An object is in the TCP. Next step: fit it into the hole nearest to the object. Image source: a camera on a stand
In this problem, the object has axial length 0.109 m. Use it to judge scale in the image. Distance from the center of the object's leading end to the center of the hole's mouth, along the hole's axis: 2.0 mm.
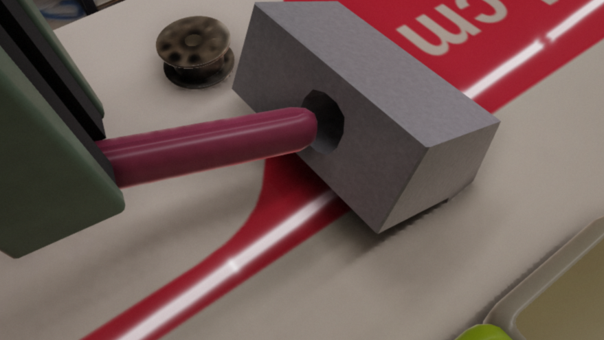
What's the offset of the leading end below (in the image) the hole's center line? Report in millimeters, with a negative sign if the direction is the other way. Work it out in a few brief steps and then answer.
Leading end at (315, 125), hole at (320, 122)
Gap along the axis ≈ 2.0 mm
Pushed straight in, it lands at (321, 123)
Its miss has a component of 1.5 px toward the bottom of the picture
Scale that way ≈ 3.95 px/mm
Offset = 1.5 / 3.95 = 0.4 mm
So: 0.4
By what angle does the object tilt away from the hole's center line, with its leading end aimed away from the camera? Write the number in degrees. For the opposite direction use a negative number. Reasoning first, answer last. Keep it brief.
If it were straight, the object would be seen about 46° from end-on
It's seen about 65° from end-on
Its back end leans 65 - 46 = 19° further from the camera, so its leading end points nearer to the camera
So: -19
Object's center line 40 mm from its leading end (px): (153, 156)
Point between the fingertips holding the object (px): (53, 165)
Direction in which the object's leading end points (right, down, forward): [0.90, -0.21, 0.39]
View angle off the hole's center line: 46°
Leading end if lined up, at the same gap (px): (314, 123)
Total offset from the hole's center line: 0.5 mm
